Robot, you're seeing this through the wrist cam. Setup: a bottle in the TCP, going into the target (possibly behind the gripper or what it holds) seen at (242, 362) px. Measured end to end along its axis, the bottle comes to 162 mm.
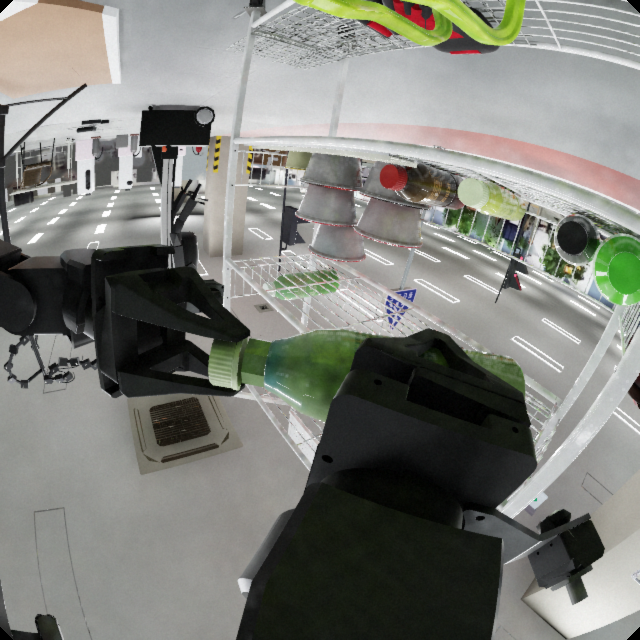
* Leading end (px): (247, 359)
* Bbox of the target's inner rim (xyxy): [236, 337, 246, 386]
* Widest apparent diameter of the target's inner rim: 50 px
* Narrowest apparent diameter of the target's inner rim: 8 px
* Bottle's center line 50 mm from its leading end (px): (336, 375)
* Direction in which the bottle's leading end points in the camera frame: [-0.99, -0.17, -0.01]
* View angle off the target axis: 81°
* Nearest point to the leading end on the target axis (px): (247, 362)
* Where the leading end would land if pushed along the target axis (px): (242, 359)
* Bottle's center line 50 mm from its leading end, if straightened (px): (336, 371)
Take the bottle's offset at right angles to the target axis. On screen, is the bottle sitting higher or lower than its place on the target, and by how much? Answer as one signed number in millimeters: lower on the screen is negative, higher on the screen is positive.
+1.7 mm
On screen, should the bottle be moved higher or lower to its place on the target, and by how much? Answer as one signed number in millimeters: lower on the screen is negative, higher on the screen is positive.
-1.7 mm
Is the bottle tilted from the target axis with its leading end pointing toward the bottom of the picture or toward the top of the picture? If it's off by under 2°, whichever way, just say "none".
Up
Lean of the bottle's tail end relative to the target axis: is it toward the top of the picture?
No
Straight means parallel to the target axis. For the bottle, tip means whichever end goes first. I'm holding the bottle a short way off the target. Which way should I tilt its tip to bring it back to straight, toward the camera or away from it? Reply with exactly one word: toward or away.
toward
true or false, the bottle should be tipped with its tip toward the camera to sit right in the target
true
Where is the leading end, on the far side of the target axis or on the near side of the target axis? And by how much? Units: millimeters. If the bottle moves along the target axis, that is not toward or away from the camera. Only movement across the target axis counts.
Unclear from this view: probably between 14.0 mm to the near side and 2.0 mm to the far side. A closer look or another angle would help.
